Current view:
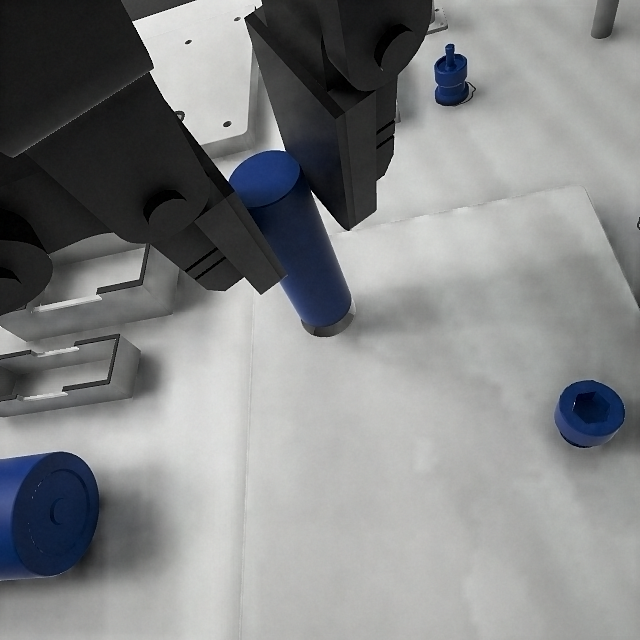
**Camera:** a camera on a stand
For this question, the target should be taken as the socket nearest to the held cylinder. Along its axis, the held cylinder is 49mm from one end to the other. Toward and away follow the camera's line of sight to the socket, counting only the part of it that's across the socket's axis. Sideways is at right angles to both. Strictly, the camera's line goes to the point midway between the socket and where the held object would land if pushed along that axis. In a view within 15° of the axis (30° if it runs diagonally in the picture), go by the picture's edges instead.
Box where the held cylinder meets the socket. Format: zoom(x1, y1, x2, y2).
zoom(190, 140, 440, 390)
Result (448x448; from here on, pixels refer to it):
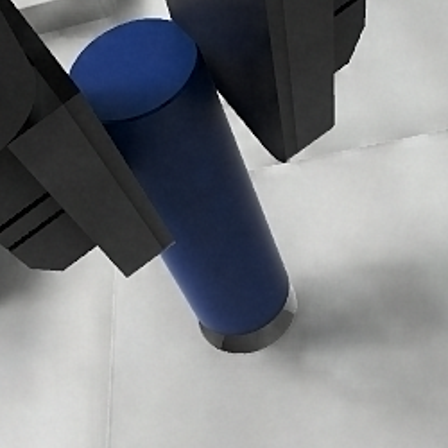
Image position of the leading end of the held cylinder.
(240, 293)
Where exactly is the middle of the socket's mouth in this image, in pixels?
(246, 309)
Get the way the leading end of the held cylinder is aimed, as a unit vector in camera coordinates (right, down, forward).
[0.26, 0.49, 0.83]
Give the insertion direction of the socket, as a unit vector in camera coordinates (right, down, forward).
[0.26, 0.50, 0.83]
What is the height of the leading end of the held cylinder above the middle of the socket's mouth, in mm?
9 mm
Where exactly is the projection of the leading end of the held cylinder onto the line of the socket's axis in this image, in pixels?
(231, 279)
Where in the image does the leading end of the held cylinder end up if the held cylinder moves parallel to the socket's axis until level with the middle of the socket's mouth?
(255, 322)
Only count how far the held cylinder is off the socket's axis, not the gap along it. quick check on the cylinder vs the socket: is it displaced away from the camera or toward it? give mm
toward the camera, 3 mm
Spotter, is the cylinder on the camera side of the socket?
Yes
